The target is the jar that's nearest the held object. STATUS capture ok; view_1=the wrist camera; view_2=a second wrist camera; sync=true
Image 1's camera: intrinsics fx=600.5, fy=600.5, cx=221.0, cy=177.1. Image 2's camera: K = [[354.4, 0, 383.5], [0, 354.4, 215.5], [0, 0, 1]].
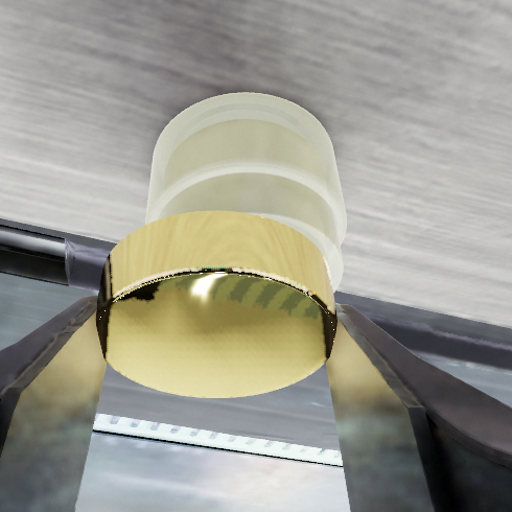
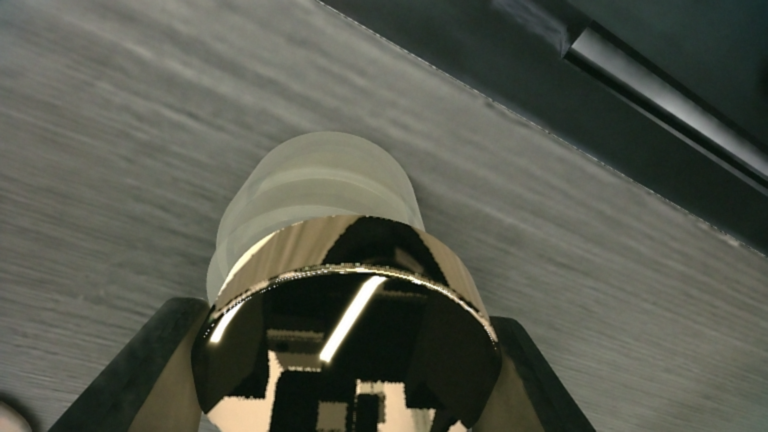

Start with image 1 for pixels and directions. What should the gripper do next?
Shift the held object 7.8 mm to the right and 2.3 mm away from the viewer. Then push it straight on.
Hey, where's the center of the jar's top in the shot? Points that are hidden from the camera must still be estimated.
[247, 276]
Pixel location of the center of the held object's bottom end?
[216, 286]
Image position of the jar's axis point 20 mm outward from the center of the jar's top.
[250, 348]
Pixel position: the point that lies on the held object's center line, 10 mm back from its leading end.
[216, 322]
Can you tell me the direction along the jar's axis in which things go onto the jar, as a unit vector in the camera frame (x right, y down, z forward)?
[0.00, -0.70, 0.71]
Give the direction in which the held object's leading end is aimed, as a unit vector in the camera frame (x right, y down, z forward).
[0.00, -0.70, 0.71]
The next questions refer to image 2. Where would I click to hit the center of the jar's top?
[318, 301]
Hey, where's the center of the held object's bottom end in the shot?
[352, 325]
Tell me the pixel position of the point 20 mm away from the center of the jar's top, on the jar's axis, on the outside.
[305, 381]
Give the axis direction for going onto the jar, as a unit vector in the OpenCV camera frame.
[-0.05, -0.49, 0.87]
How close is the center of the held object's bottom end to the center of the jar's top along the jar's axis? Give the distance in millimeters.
4.5 mm
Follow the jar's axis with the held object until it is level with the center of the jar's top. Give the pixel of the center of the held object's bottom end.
[353, 310]
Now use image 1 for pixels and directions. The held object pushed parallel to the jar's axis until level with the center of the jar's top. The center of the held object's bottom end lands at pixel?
[216, 271]
